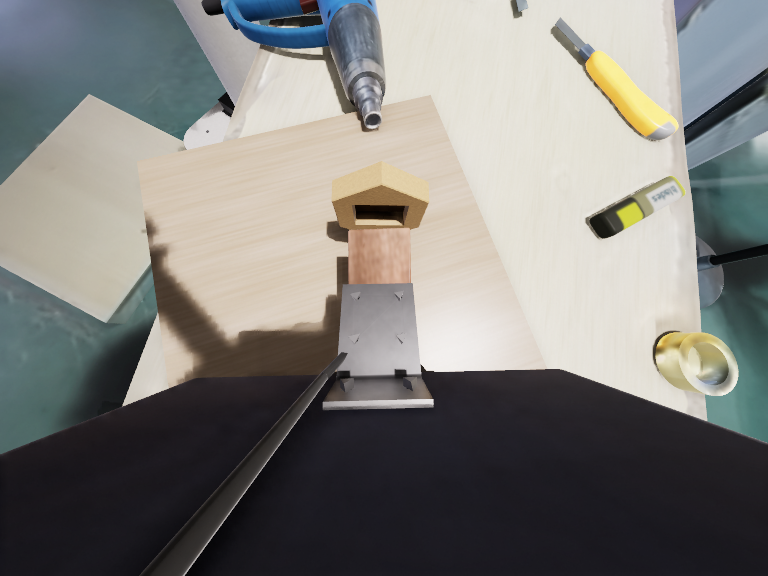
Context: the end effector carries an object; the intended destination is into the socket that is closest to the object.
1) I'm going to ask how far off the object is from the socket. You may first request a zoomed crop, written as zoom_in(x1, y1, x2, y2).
zoom_in(330, 150, 470, 290)
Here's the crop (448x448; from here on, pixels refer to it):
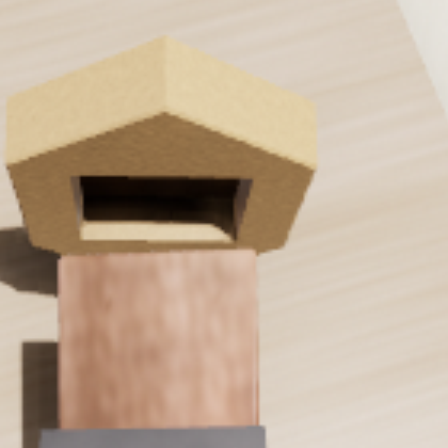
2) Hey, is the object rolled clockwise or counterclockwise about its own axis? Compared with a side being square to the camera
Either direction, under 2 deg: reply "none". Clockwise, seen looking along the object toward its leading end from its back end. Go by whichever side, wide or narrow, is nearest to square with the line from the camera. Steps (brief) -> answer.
Across its leading end, its midline runs from (74, 274) to (255, 267)
Square to the camera, that would run from (72, 271) to (255, 270)
So it's rolled about 6° counterclockwise
Final answer: Counterclockwise
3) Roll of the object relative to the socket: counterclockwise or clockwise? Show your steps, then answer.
Across its leading end, its midline runs from (74, 274) to (255, 267)
Matched to the socket, that would run from (72, 270) to (254, 270)
So it's rolled about 8° counterclockwise
Final answer: Counterclockwise
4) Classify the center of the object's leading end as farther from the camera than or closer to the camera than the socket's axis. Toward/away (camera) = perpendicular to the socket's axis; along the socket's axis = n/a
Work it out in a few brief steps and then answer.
Leading end at (163, 270), socket at (160, 211)
Gap along the axis ≈ 21.1 mm
Pushed straight in, it lands at (163, 182)
Its miss has a component of 28.4 px closer to the camera
Scale that way ≈ 2.21 px/mm
Offset = 28.4 / 2.21 = 12.9 mm
Final answer: Closer
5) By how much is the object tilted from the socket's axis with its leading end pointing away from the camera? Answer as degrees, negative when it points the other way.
-9
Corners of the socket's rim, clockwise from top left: (69, 175), (253, 178), (236, 241), (81, 239)
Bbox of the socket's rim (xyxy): [69, 175, 253, 241]
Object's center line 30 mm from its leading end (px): (165, 407)
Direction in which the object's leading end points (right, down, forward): [-0.01, -1.00, 0.04]
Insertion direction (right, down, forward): [-0.01, -0.98, 0.20]
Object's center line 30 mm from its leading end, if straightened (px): (164, 403)
